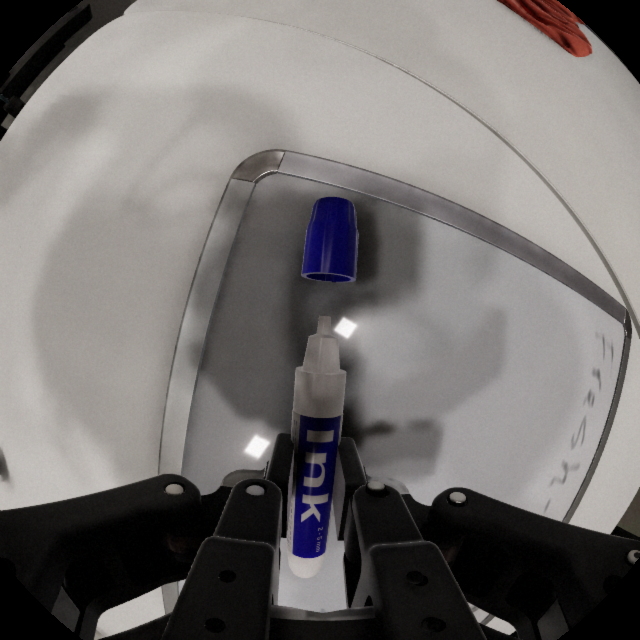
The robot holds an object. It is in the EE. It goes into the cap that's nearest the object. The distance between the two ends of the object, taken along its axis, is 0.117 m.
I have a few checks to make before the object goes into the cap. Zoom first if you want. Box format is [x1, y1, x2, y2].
[200, 220, 410, 430]
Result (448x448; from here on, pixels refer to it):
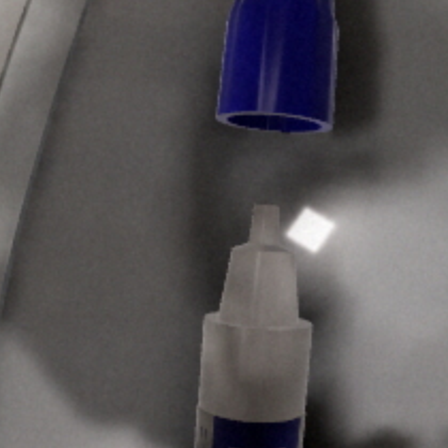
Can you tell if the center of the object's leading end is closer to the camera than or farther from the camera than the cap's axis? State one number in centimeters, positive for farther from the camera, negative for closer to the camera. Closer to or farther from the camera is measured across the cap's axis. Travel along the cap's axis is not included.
0.23
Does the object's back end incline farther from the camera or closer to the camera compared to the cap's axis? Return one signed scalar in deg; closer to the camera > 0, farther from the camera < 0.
1
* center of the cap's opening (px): (274, 123)
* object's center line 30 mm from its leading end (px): (252, 388)
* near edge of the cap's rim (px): (275, 114)
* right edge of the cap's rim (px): (321, 127)
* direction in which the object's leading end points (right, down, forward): [0.08, -1.00, 0.03]
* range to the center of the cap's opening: 9.2 cm
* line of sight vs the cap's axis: 81°
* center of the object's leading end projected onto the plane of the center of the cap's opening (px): (273, 125)
